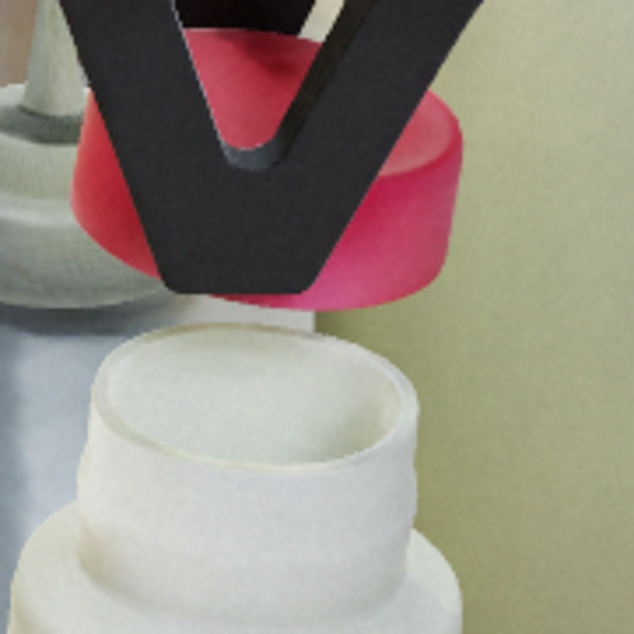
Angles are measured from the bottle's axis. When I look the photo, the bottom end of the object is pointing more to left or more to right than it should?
left

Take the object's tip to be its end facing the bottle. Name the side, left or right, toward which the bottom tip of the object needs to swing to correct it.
right

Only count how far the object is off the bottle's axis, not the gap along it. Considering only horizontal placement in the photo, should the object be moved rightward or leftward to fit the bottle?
It should be moved rightward.

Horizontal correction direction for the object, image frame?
right

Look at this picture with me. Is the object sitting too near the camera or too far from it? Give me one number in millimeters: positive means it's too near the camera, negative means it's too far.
-14 mm
